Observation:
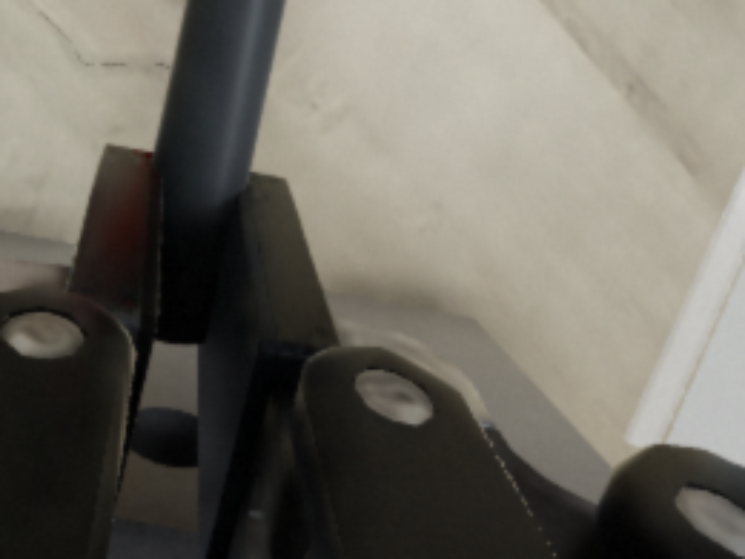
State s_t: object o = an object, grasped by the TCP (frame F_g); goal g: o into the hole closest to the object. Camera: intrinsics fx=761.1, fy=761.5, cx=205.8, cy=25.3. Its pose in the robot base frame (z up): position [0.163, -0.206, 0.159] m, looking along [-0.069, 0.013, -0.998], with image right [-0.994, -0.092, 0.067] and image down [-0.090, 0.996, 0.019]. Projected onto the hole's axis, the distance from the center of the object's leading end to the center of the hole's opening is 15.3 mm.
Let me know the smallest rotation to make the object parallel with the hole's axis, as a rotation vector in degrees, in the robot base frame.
[0, 0, 1]

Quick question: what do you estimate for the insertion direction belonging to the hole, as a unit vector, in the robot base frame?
[0.10, 1.00, 0.00]

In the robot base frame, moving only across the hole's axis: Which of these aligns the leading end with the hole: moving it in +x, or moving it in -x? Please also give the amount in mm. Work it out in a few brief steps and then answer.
Move right ≈ 2.9 mm, along [-0.99, 0.09, 0.11]
Move away from the camera ≈ 5.1 mm, along [-0.11, 0.01, -0.99]
x: 2.9 × -0.99 + 5.1 × -0.11 = -3.4 mm
Answer: -x, 3.4 mm

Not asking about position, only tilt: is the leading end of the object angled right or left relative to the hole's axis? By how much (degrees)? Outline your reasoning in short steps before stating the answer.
Leading end at (167, 323)
30 mm back along its center line: (222, 67)
If it were straight, that would be at (216, 65)
The difference has a component of 6.0 px right
At about 8.76 px/mm, that's 6.0 / 8.76 = 0.7 mm
Its tail end leans asin(0.7 / 30) = 1° that way, so its leading end points left
Answer: Left, 1°

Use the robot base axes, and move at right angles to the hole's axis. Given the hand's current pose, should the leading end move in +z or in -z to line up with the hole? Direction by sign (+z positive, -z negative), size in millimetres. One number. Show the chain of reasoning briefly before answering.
Move right ≈ 2.9 mm, along [-0.99, 0.09, 0.11]
Move away from the camera ≈ 5.1 mm, along [-0.11, 0.01, -0.99]
z: 2.9 × 0.11 + 5.1 × -0.99 = -4.7 mm
Answer: -4.7

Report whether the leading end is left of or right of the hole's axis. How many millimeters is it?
Left, 2.9 mm

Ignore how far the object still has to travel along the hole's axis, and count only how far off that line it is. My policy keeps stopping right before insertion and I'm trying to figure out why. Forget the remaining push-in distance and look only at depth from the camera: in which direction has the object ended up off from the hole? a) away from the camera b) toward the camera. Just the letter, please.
b
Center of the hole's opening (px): (170, 435)
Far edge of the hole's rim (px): (175, 409)
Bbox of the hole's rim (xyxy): [119, 407, 222, 467]
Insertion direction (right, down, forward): [-0.19, 0.98, 0.01]
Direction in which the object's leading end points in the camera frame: [-0.21, 0.98, 0.00]
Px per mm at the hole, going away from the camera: 4.5
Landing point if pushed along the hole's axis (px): (142, 454)
